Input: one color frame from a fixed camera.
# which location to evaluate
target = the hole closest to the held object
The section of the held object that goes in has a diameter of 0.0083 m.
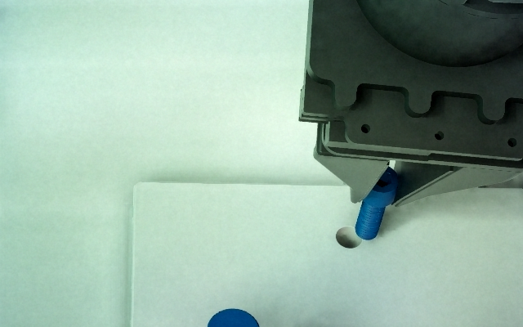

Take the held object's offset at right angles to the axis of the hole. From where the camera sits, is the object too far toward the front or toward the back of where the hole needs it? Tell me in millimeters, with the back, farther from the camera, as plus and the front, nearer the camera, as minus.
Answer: +3.3 mm

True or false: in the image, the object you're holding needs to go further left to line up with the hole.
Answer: True

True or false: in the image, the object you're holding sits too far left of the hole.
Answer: False

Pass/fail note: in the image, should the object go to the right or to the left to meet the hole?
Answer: To the left

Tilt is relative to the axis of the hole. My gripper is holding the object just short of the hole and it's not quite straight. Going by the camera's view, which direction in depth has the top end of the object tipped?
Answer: Away from the camera

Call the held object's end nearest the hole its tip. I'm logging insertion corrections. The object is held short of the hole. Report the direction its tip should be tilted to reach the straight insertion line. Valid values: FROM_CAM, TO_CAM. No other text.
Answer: FROM_CAM
